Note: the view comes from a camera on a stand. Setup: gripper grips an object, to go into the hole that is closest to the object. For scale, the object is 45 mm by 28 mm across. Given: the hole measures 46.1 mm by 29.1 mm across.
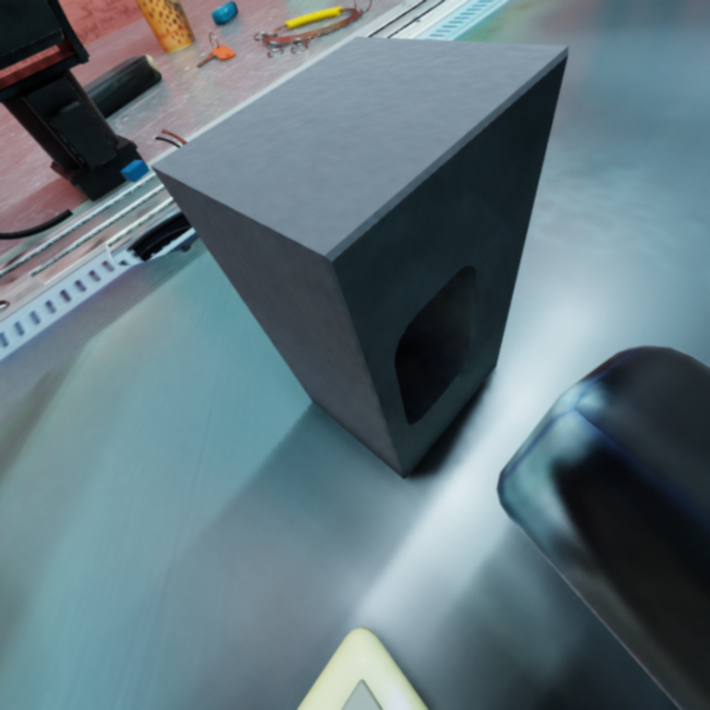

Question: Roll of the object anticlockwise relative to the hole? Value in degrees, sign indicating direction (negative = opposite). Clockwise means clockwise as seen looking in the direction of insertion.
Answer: -11.0
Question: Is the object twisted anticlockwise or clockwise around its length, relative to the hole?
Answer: Clockwise
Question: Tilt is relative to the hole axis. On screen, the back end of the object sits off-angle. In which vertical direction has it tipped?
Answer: Down
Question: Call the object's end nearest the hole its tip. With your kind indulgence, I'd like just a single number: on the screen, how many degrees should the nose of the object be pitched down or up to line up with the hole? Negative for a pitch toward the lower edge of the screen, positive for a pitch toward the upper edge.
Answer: -11.8°
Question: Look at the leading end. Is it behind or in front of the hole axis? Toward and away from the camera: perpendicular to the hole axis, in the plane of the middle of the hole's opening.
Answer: In front
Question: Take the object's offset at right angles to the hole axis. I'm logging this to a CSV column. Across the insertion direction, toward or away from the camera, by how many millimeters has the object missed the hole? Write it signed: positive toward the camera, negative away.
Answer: 3.5
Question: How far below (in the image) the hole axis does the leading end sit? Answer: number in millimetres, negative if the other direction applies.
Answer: -0.5
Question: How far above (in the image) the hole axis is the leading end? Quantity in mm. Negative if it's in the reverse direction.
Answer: 0.5
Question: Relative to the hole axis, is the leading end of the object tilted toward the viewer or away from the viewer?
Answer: Away
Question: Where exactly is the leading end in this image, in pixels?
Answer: (549, 418)
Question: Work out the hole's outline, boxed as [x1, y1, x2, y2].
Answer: [394, 266, 475, 424]
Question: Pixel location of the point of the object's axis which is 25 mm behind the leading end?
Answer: (678, 530)
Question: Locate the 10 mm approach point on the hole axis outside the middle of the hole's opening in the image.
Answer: (473, 377)
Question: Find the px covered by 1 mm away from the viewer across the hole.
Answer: 1.3
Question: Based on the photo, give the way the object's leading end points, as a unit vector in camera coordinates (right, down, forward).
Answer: [-0.55, -0.64, 0.54]
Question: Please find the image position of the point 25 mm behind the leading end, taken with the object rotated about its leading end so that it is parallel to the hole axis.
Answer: (697, 505)
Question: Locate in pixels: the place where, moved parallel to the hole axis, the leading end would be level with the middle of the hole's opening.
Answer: (435, 352)
